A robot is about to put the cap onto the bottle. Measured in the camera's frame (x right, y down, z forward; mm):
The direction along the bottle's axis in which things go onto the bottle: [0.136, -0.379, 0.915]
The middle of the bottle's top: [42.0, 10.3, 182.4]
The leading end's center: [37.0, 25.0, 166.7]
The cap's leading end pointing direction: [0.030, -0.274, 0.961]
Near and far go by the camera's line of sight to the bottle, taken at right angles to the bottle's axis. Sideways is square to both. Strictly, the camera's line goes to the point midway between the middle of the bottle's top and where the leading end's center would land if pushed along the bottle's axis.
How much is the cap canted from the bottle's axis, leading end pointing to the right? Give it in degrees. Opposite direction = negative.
-7

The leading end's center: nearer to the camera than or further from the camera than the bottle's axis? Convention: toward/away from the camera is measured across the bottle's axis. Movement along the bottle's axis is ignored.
Further

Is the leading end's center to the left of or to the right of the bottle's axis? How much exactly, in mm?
Left, 3.8 mm

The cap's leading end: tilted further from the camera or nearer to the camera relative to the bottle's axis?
Further
